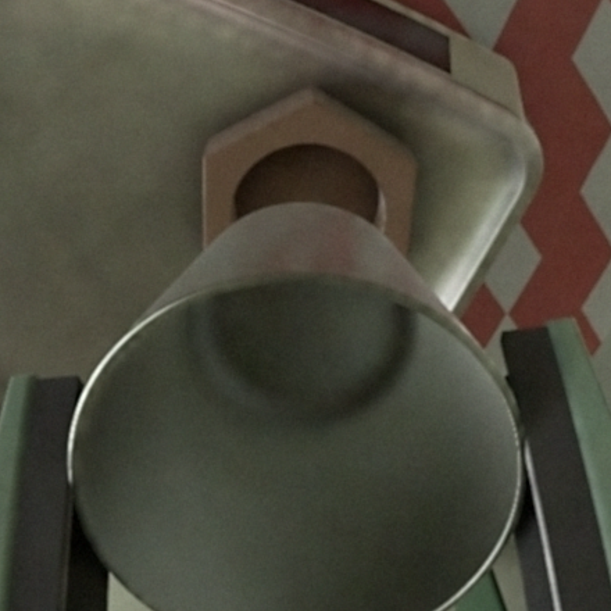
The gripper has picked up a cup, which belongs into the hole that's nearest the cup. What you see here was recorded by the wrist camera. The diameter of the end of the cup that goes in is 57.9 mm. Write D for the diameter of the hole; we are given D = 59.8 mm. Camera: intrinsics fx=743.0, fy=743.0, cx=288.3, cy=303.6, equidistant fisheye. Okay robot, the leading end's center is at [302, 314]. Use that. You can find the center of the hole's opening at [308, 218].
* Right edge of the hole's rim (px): [385, 214]
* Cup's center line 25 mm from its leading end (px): [300, 357]
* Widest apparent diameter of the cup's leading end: 229 px
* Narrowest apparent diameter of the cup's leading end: 213 px
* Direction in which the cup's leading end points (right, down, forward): [0.03, -0.34, 0.94]
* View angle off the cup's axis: 21 deg
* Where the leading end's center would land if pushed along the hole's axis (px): [297, 167]
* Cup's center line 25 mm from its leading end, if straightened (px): [303, 373]
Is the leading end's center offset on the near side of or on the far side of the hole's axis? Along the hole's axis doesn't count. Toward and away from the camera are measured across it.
Near side
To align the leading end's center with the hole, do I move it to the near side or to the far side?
Far side
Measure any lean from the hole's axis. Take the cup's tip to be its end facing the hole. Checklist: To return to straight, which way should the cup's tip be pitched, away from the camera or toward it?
The tip should be pitched 9° toward the camera.
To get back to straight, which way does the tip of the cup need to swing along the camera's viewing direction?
Toward the camera
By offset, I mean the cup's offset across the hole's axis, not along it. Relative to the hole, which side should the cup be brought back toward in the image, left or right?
Right
